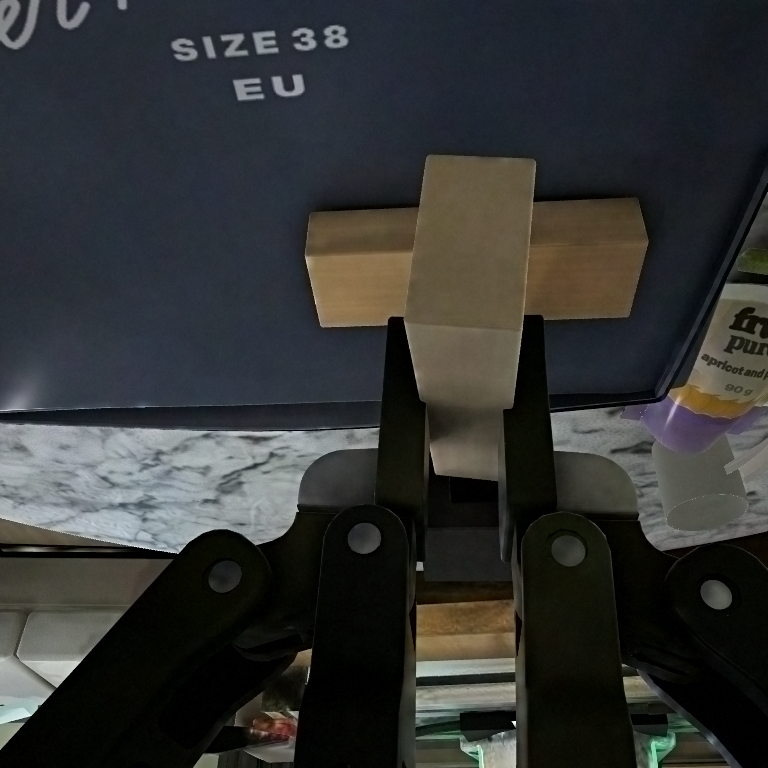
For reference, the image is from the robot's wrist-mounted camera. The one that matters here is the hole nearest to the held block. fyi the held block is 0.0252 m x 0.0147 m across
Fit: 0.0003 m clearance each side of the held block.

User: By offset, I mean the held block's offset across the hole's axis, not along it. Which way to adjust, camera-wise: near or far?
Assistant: Near.
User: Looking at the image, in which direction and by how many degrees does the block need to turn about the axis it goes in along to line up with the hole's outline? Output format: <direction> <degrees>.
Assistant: counterclockwise 7
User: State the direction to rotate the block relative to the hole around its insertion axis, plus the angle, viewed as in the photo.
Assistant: counterclockwise, 7°
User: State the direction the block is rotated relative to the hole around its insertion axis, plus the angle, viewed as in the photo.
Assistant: clockwise, 7°
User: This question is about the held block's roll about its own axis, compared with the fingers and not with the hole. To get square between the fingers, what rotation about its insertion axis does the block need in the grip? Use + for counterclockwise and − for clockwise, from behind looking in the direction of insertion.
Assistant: 5°
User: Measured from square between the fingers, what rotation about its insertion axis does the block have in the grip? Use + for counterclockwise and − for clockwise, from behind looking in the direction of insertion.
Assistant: -5°
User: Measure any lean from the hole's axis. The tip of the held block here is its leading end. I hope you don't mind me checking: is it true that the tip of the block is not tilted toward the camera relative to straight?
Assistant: Yes
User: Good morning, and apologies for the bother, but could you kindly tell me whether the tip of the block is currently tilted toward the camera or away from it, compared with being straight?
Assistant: Away
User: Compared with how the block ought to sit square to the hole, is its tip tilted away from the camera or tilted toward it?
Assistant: Away from the camera
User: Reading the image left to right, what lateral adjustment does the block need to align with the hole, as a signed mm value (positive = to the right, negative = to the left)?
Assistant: +2.1 mm
